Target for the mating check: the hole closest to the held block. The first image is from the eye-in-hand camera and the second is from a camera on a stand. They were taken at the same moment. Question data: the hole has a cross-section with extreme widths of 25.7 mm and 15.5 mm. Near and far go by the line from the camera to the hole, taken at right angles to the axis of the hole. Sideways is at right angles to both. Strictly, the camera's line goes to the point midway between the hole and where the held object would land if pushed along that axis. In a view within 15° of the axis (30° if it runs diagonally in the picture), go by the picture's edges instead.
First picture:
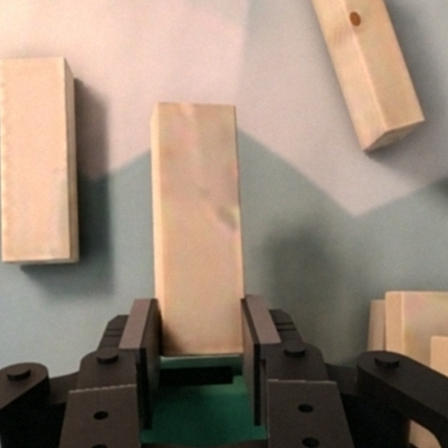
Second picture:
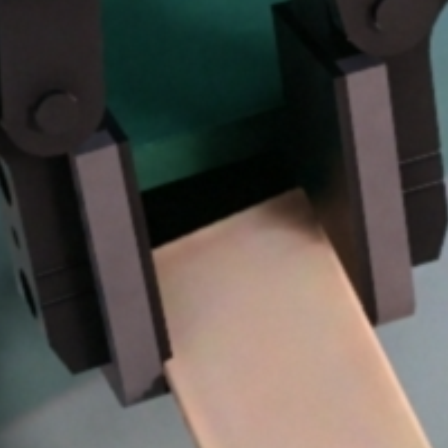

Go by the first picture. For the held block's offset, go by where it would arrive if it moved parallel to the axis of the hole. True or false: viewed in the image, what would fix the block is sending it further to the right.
False

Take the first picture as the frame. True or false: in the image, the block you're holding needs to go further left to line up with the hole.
True

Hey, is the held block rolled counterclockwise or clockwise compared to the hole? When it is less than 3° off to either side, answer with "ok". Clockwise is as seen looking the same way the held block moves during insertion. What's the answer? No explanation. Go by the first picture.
counterclockwise

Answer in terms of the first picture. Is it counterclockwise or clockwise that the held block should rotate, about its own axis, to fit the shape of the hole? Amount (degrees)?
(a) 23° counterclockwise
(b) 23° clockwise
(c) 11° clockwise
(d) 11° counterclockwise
c

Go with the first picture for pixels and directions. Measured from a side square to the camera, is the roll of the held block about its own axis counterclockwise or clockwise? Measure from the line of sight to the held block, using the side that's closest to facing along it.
counterclockwise

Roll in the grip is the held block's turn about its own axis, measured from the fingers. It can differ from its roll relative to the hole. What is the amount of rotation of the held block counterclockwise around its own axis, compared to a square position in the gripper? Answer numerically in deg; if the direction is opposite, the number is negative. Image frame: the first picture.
11

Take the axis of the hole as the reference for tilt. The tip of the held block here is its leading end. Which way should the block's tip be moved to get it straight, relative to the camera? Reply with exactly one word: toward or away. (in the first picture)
away

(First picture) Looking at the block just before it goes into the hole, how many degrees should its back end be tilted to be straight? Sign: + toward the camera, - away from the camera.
+14°

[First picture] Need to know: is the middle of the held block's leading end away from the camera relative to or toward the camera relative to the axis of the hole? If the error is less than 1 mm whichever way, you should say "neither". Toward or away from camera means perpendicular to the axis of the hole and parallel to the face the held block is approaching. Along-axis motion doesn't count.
neither
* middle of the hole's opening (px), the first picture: (190, 376)
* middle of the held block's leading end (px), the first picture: (201, 354)
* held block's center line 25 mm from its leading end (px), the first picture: (198, 270)
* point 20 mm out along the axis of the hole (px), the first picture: (187, 310)
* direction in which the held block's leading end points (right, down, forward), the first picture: [0.04, 0.99, -0.13]
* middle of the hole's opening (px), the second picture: (229, 212)
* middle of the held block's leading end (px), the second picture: (219, 253)
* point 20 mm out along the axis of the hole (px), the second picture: (285, 307)
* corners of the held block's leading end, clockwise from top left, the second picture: (115, 262), (300, 182), (320, 244), (141, 322)
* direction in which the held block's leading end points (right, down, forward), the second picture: [-0.36, -0.71, 0.61]
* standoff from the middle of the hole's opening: 6.3 mm
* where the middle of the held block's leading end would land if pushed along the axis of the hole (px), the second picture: (202, 224)
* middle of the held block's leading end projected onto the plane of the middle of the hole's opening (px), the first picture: (202, 375)

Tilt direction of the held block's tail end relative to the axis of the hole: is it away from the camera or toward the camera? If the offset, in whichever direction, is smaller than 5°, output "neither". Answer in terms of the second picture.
away
